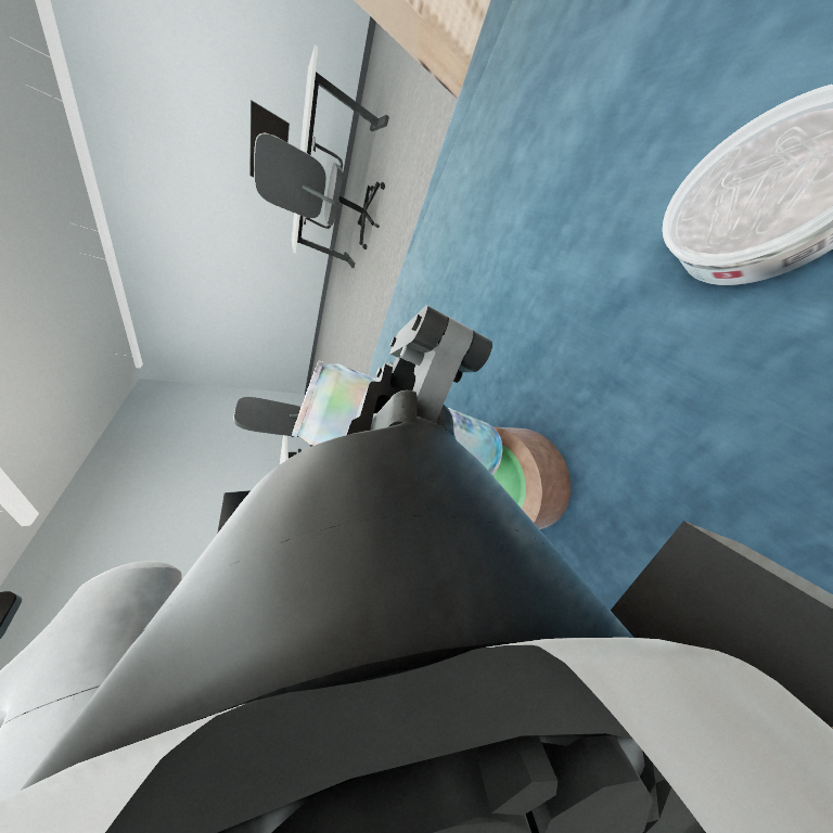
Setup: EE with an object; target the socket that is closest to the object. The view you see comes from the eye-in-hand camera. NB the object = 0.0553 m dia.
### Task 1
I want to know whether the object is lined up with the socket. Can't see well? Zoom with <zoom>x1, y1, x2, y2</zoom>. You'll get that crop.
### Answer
<zoom>260, 260, 600, 600</zoom>
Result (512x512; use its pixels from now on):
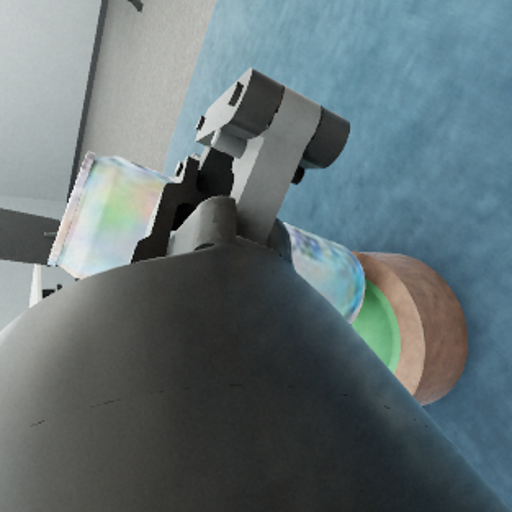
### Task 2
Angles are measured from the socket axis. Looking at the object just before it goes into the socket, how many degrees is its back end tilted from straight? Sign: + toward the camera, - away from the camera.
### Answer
-3°
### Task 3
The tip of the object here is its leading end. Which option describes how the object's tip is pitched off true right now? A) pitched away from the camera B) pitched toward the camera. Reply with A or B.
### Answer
B
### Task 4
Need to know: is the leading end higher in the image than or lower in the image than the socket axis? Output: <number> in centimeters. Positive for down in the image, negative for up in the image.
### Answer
-2.29
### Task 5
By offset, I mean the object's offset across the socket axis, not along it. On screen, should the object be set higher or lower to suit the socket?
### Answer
lower
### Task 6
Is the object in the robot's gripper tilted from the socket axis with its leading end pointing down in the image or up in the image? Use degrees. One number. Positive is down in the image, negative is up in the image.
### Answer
16
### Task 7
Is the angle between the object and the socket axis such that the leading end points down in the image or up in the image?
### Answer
down
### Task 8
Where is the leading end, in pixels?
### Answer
[332, 292]
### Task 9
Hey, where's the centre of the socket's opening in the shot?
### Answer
[346, 331]
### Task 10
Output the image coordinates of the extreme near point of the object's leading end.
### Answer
[366, 287]
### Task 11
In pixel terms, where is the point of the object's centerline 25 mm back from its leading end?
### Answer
[298, 281]
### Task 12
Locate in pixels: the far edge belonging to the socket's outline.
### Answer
[310, 332]
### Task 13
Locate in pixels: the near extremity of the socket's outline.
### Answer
[392, 330]
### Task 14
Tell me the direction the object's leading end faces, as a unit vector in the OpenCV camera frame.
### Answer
[0.86, 0.31, 0.40]
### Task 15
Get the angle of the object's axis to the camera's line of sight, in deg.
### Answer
50
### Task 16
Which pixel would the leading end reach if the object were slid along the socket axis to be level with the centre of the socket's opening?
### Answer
[342, 292]
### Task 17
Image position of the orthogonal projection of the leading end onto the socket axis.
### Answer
[336, 333]
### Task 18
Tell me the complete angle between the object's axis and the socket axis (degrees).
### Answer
16
